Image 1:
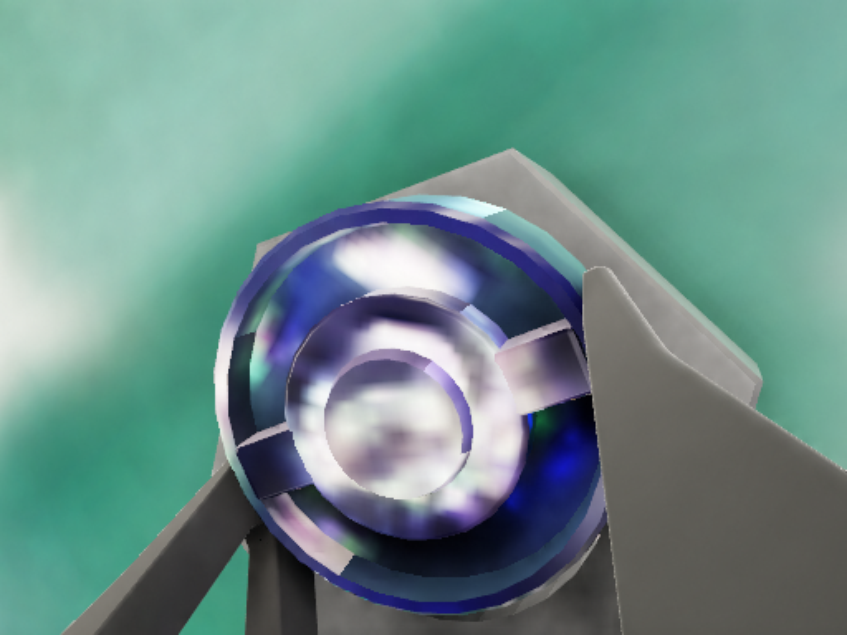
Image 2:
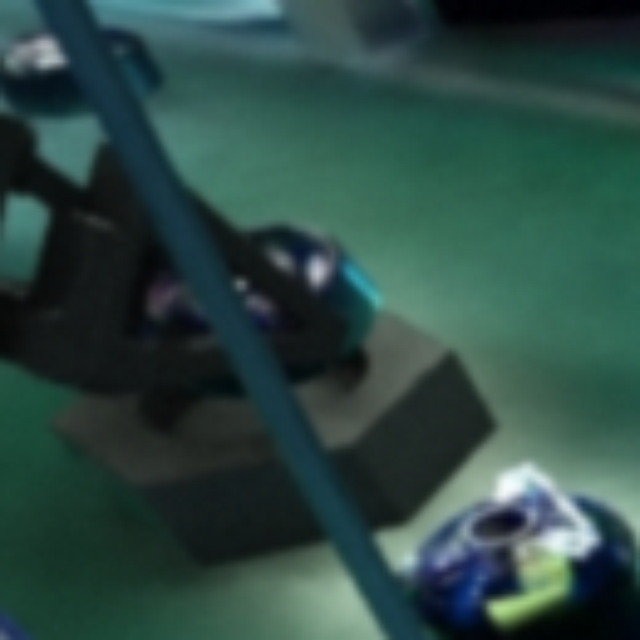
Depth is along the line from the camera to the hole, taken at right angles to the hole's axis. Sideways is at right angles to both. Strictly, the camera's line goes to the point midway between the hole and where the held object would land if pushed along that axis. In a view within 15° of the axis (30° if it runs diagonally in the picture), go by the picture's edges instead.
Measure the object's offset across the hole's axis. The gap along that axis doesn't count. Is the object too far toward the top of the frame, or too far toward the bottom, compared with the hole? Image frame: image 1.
Too far toward the top

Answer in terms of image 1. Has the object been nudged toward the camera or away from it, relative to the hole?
Toward it

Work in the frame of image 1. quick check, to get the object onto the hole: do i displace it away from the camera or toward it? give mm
away from the camera, 12.3 mm

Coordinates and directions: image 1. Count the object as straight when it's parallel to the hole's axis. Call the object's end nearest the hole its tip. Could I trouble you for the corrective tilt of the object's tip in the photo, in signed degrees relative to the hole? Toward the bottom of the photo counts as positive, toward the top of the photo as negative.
+11°

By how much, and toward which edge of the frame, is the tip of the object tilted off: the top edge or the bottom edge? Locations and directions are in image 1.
11° toward the top edge

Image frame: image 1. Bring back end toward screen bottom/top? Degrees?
Toward screen top, 11°
